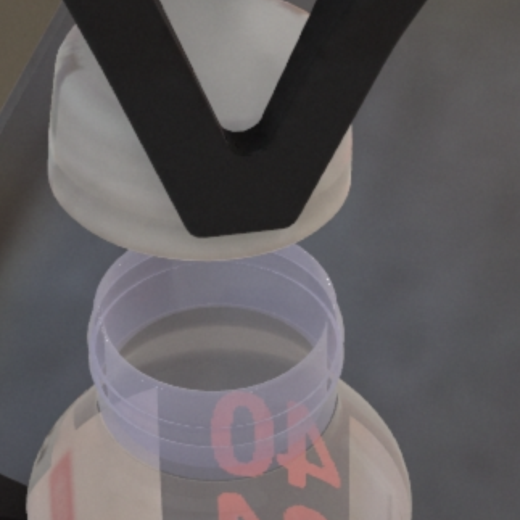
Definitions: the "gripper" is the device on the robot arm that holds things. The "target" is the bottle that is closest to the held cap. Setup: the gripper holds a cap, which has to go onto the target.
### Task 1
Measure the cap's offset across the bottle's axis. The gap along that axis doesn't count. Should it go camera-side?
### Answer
Yes.
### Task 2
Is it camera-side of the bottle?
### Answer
No.
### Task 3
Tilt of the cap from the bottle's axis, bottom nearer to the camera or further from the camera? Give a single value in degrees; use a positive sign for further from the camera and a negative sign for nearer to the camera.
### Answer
-10
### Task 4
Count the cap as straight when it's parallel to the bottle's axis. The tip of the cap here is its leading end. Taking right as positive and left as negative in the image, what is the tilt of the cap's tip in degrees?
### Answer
-3°
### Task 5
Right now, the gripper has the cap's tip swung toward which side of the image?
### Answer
Left
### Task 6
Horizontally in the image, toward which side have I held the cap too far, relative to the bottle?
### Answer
The left.
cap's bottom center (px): [199, 179]
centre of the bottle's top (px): [215, 306]
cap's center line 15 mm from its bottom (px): [202, 86]
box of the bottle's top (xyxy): [91, 220, 337, 396]
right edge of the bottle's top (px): [338, 302]
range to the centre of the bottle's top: 50.4 cm
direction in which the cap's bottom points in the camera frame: [-0.05, 0.81, 0.59]
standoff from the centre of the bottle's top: 22.3 mm
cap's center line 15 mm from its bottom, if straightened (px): [197, 98]
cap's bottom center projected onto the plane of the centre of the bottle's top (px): [202, 292]
